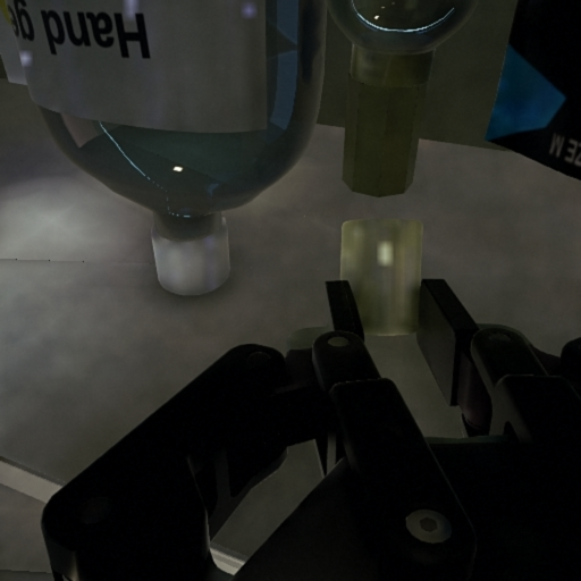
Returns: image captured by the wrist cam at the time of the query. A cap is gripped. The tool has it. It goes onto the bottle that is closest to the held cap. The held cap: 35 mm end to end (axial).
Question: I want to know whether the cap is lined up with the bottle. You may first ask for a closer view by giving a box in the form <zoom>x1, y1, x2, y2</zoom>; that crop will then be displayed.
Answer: <zoom>290, 140, 520, 370</zoom>
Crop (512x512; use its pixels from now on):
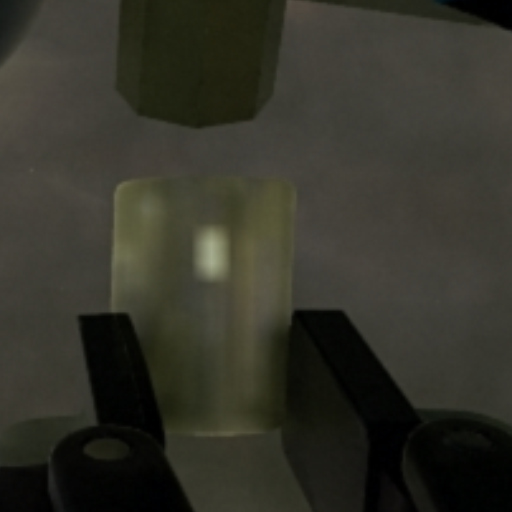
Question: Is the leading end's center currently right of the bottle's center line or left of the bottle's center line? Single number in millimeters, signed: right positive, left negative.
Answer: 2.7
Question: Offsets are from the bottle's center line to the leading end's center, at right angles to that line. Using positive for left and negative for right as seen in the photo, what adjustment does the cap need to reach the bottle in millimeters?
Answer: +2.7 mm
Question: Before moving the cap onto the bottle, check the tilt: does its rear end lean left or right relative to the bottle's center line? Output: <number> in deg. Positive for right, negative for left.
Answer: 5
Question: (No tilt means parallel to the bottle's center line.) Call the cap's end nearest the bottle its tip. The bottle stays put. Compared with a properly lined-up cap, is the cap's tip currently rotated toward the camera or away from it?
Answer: The tip is rotated 34° away from the camera.
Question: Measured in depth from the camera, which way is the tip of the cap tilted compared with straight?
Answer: Away from the camera
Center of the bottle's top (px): (193, 91)
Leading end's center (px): (204, 181)
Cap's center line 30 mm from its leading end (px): (201, 394)
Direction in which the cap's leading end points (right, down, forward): [0.01, -1.00, -0.05]
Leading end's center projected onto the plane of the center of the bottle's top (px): (214, 93)
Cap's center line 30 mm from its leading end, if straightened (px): (185, 349)
